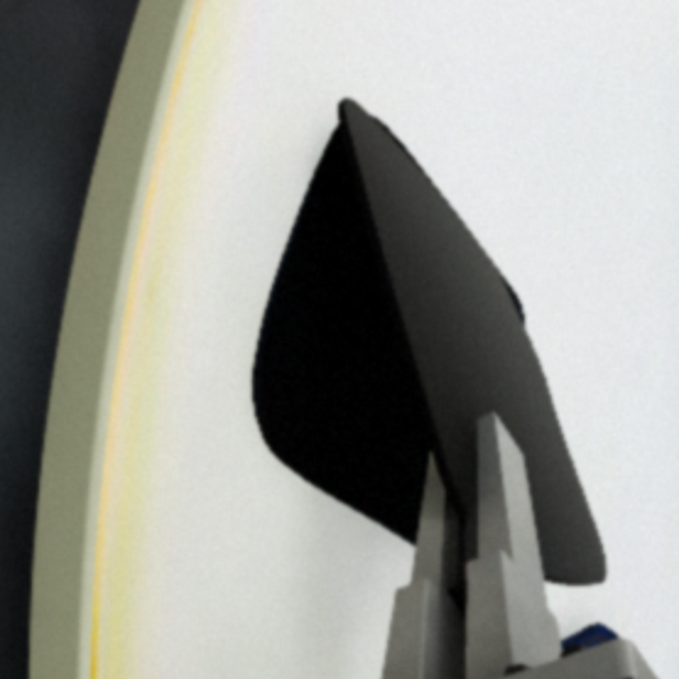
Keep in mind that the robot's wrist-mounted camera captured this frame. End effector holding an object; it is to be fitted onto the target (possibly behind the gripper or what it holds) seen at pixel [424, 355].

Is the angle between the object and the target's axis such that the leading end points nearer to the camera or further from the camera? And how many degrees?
13 deg nearer
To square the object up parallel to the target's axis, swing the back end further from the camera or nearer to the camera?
Nearer
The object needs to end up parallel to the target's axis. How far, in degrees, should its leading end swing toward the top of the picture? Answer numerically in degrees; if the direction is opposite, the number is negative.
22
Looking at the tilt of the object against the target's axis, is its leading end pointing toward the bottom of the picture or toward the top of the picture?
Down
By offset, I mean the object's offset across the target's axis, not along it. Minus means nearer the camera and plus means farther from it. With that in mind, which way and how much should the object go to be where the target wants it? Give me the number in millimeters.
+20.0 mm
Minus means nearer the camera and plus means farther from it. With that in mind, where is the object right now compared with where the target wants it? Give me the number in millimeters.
-20.0 mm
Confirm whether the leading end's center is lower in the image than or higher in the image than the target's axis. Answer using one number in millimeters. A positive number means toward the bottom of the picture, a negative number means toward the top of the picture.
1.6
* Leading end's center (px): (485, 358)
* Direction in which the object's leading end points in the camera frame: [-0.86, 0.42, 0.29]
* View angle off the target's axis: 57 deg
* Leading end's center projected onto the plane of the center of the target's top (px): (388, 363)
